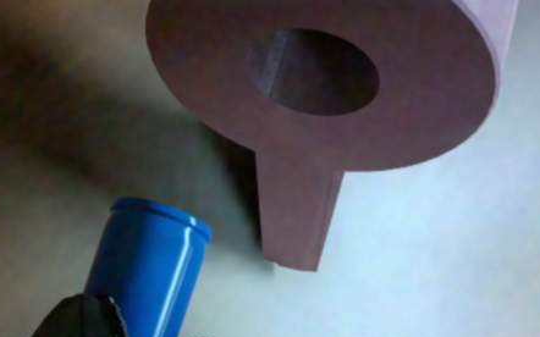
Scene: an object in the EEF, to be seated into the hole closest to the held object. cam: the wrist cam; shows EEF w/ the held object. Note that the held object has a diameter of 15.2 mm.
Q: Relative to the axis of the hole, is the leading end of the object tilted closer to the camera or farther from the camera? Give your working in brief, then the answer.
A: If it were straight, the object would be seen about 65° from end-on
It's seen about 75° from end-on
Its rear end leans 75 - 65 = 10° farther from the camera, so its leading end points closer to the camera
Final answer: closer
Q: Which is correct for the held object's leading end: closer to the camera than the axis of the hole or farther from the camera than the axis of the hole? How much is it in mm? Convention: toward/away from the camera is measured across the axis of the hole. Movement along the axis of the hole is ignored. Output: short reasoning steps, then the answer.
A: Leading end at (162, 218), hole at (311, 74)
Gap along the axis ≈ 27.8 mm
Pushed straight in, it lands at (216, 64)
Its miss has a component of 18.4 px farther from the camera
Scale that way ≈ 4.04 px/mm
Offset = 18.4 / 4.04 = 4.6 mm
Final answer: 4.6 mm farther
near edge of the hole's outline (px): (329, 33)
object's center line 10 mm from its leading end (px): (140, 283)
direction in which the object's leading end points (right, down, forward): [0.31, -0.94, 0.17]
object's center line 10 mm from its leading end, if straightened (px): (140, 279)
